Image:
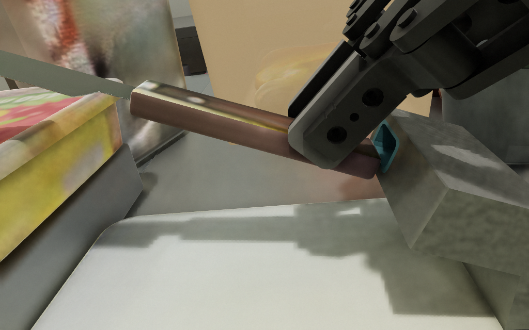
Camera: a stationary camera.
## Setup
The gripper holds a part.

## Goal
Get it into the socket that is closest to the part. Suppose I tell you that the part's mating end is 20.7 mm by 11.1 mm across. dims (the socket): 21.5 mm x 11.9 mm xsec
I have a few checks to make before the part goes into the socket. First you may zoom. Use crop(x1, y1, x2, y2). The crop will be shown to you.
crop(240, 80, 450, 290)
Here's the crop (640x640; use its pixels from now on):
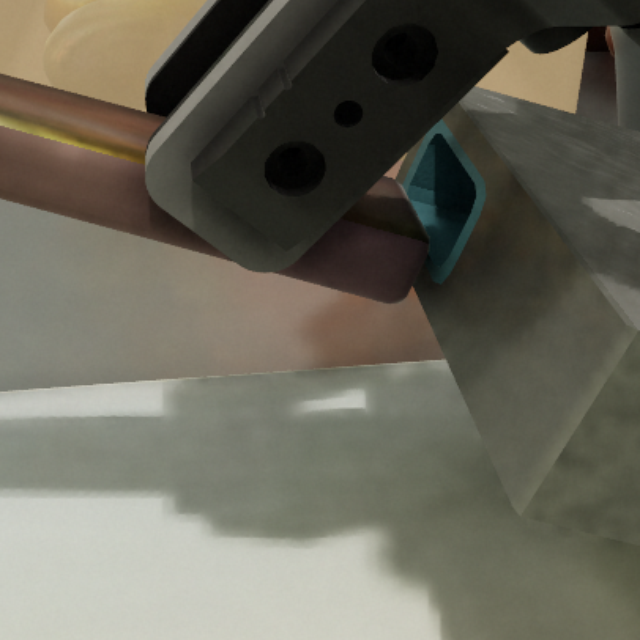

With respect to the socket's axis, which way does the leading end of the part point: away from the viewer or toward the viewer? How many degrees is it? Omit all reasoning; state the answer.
0 degrees

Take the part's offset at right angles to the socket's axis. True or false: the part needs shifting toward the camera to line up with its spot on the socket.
True

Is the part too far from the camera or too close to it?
Too far from the camera, by 2.5 mm.

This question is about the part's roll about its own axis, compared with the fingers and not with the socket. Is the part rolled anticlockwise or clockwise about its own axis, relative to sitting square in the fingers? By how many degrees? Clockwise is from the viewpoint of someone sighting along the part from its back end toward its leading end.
clockwise, 1 degree

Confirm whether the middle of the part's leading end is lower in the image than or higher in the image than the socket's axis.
lower

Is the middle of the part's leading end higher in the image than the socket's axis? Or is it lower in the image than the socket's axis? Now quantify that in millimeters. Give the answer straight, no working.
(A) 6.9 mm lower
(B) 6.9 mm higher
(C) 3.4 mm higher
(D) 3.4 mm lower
A

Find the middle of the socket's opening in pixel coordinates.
x=438, y=197

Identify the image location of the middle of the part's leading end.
x=405, y=242

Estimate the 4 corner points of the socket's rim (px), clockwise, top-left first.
x=436, y=126, x=481, y=192, x=439, y=275, x=401, y=200

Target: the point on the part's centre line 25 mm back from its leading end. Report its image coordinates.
x=229, y=194

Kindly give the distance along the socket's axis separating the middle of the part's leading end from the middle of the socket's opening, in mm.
1.4 mm

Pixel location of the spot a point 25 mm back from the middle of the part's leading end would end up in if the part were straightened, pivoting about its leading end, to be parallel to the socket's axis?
x=228, y=196

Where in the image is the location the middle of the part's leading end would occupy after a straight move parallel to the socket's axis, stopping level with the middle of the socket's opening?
x=415, y=245
